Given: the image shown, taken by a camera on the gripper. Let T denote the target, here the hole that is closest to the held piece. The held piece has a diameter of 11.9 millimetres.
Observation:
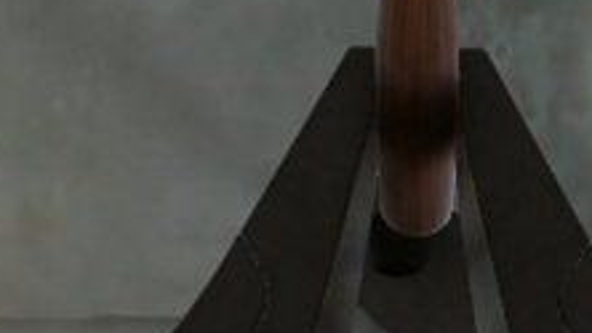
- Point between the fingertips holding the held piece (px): (425, 59)
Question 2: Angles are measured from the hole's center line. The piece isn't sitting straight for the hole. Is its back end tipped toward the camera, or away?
Toward
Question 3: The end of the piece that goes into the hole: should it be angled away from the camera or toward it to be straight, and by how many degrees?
Toward the camera, 6.6°
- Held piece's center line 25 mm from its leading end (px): (416, 138)
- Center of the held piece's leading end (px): (416, 205)
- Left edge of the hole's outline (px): (360, 241)
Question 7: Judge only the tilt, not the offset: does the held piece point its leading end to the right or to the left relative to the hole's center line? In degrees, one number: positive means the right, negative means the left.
0.1
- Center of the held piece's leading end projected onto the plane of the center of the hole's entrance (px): (416, 241)
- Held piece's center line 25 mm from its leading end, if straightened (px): (416, 120)
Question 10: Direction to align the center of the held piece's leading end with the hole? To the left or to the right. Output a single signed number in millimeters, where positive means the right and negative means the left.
-3
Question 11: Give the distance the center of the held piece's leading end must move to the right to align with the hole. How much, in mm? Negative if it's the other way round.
-3
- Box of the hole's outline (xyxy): [360, 207, 434, 277]
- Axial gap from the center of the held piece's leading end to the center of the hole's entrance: 12 mm
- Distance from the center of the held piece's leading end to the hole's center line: 3 mm
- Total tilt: 6.6°
